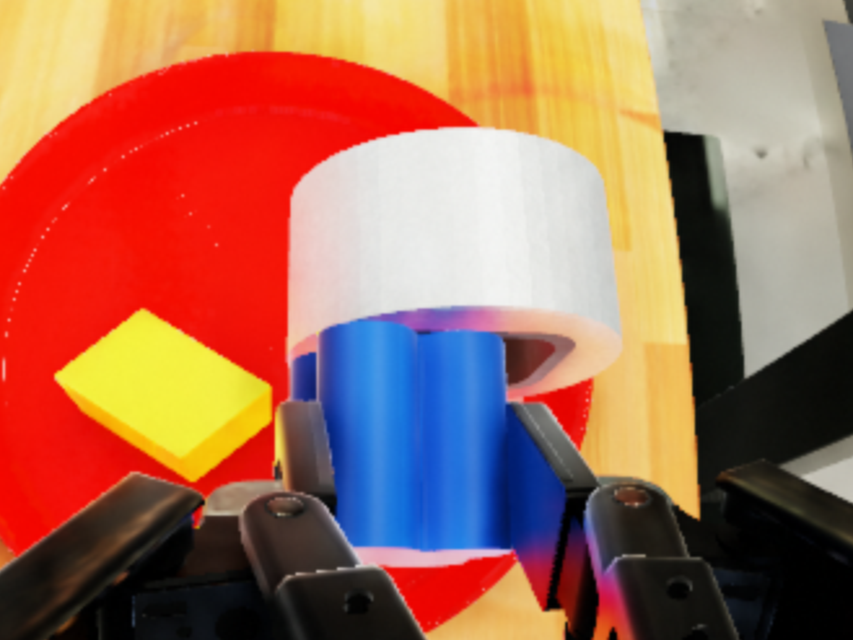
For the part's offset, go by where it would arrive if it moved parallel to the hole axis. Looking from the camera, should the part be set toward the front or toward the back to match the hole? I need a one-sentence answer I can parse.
It should be set toward the back.
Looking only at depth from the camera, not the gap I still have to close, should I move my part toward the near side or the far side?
Toward the far side.
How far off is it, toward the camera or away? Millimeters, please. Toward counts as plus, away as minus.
+25.4 mm
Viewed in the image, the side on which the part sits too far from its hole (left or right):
Left
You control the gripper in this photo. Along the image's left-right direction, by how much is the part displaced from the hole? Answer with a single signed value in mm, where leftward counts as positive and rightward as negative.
+12.3 mm
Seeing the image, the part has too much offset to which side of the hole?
The left
